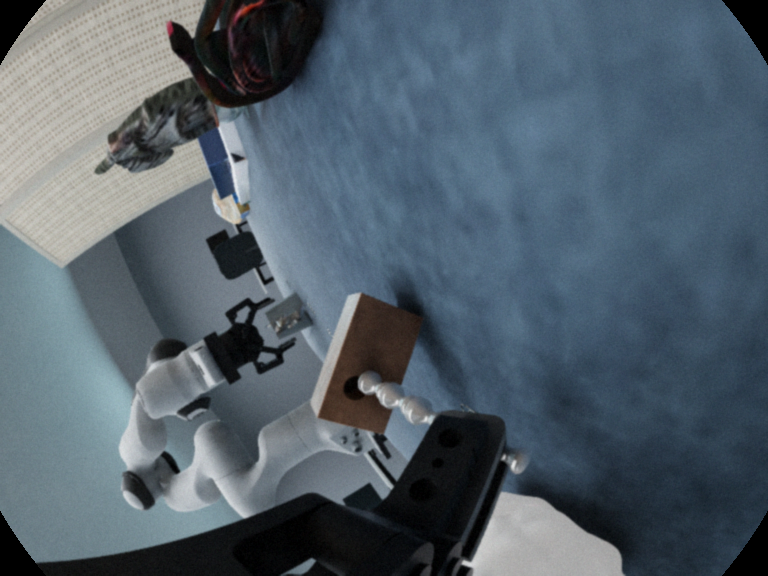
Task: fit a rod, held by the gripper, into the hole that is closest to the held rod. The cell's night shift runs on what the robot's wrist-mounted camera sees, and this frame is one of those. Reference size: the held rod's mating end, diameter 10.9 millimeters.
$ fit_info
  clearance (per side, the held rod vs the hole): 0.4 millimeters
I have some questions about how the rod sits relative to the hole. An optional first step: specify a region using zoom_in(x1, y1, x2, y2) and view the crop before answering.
zoom_in(320, 340, 420, 440)
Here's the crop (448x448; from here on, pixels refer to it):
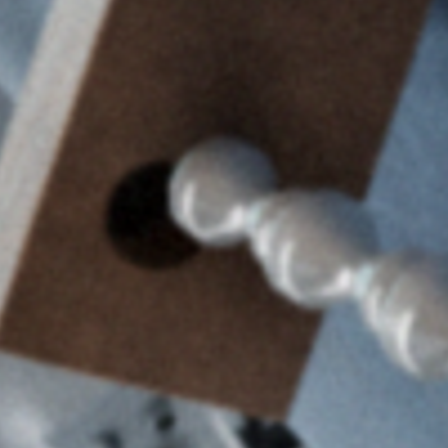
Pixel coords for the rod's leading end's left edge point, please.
(165, 193)
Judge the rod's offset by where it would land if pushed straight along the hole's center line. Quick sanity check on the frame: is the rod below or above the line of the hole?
Above
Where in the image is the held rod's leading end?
(211, 184)
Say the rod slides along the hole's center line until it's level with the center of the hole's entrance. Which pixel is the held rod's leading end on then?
(204, 180)
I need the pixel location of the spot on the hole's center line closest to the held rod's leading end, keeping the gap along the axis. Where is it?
(166, 221)
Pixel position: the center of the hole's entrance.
(160, 216)
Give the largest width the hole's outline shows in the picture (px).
113 px
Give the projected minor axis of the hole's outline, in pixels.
106 px
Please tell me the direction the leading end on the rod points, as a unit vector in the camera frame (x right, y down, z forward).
[-0.60, -0.09, 0.79]
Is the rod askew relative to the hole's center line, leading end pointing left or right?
Left
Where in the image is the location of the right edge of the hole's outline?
(214, 212)
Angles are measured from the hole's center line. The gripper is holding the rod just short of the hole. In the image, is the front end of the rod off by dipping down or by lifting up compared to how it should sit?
up
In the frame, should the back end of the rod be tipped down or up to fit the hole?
up
